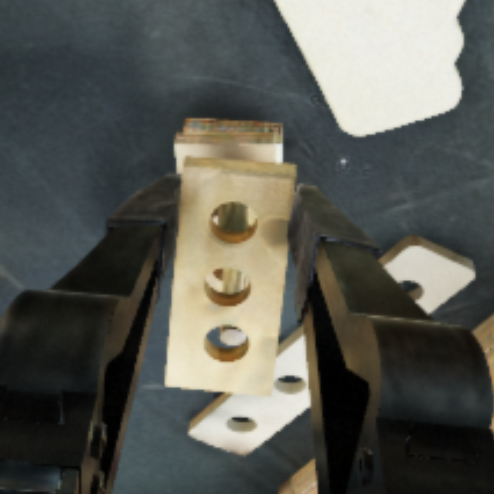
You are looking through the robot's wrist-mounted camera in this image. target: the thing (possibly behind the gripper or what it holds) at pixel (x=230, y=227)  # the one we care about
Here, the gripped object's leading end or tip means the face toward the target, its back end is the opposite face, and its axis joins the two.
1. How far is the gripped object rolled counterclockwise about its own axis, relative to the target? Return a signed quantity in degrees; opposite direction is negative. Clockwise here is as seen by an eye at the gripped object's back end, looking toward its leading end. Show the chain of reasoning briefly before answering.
Across its leading end, its midline runs from [172, 271] to [282, 279]
Matched to the target, that would run from [172, 275] to [282, 274]
So it's rolled about 6° clockwise
So: -6
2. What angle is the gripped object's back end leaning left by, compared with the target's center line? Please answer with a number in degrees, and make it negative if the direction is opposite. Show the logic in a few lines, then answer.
Leading end at [227, 275]
10 mm back along its center line: [225, 300]
If it were straight, that would be at [225, 307]
The difference has a component of 0.1 px right
At about 3.86 px/mm, that's 0.1 / 3.86 = 0.0 mm
Its back end leans asin(0.0 / 10) = 0° that way
So: 0
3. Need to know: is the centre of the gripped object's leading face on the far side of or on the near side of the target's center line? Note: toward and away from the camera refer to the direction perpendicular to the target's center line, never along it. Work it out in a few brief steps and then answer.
Leading end at [227, 275], target at [230, 227]
Gap along the axis ≈ 28.7 mm
Pushed straight on, it lands at [233, 196]
Its miss has a component of 31.8 px to the near side
Scale that way ≈ 2.25 px/mm
Offset = 31.8 / 2.25 = 14.1 mm
So: Near side
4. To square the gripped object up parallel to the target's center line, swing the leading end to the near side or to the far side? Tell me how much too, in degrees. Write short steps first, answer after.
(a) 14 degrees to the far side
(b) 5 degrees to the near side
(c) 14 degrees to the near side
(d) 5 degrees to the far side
If it were straight, the gripped object would be seen about 52° from end-on
It's seen about 38° from end-on
Its back end leans 52 - 38 = 14° to the near side, so its leading end points to the far side
So: c
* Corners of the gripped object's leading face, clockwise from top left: [178, 154], [295, 163], [271, 382], [167, 374]
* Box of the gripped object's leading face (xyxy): [167, 154, 295, 382]
